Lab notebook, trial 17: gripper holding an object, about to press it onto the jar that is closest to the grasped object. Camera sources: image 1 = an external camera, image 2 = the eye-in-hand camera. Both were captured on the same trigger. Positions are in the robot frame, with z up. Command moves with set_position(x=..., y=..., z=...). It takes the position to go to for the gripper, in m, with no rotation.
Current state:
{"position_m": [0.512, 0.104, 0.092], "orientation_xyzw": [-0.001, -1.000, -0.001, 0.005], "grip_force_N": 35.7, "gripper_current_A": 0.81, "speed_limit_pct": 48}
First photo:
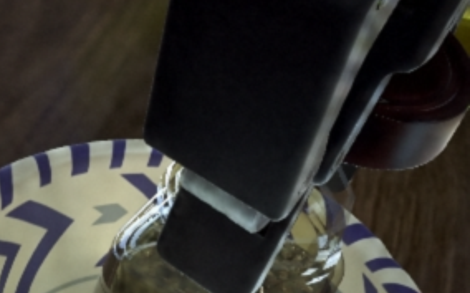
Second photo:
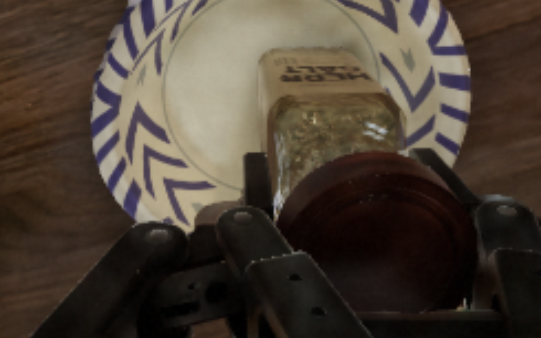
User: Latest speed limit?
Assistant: 48%
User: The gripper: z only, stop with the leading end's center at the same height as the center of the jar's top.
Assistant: set_position(x=0.512, y=0.104, z=0.067)
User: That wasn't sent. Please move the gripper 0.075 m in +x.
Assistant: set_position(x=0.587, y=0.104, z=0.092)
